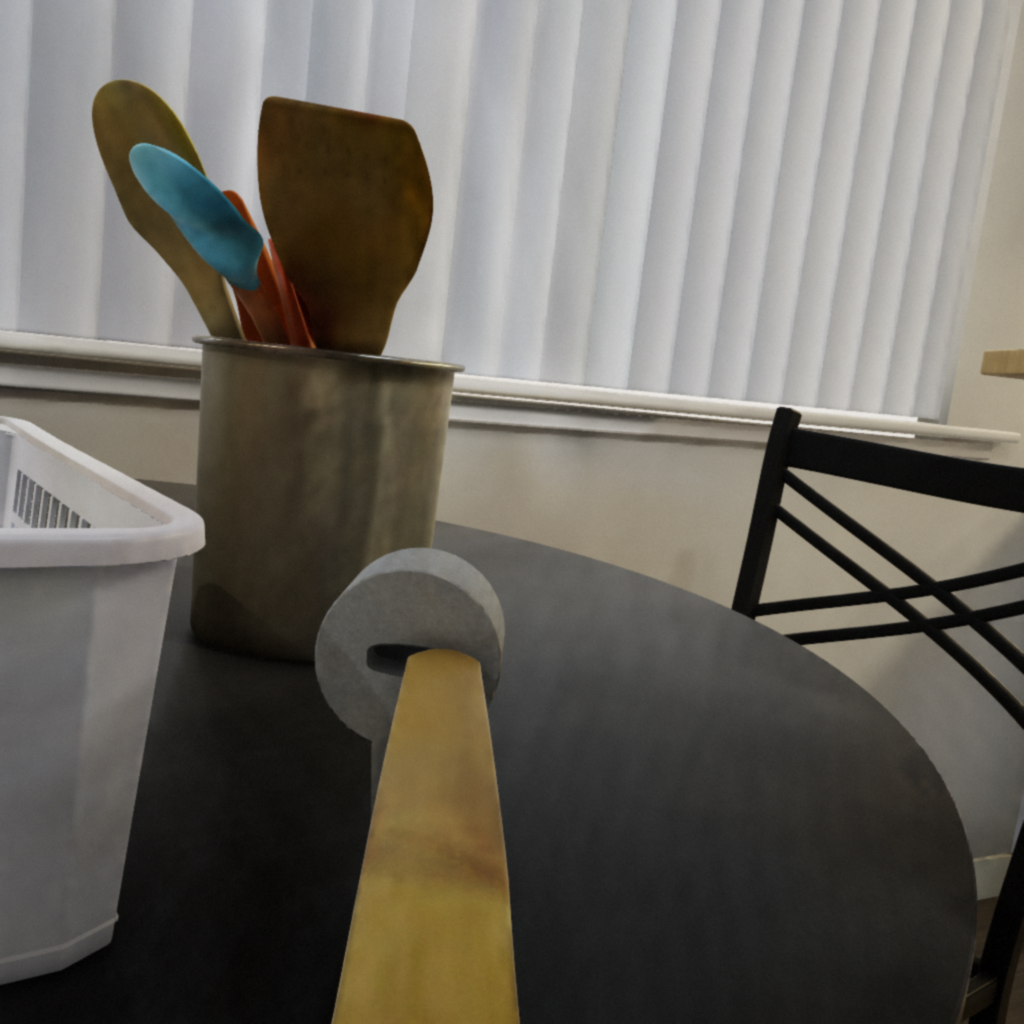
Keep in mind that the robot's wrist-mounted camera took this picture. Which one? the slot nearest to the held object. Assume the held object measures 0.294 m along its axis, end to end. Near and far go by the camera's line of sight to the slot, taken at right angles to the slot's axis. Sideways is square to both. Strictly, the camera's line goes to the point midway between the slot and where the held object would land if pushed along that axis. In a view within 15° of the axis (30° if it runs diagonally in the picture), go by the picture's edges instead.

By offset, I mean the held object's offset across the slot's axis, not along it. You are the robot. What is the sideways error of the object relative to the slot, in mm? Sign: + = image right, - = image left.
+9 mm
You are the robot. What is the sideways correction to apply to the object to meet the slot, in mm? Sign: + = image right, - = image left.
-9 mm
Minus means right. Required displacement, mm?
9 mm
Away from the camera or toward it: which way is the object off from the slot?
toward
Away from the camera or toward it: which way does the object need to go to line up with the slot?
away
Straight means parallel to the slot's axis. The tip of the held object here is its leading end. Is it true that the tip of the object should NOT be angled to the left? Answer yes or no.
yes
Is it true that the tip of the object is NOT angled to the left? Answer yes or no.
no
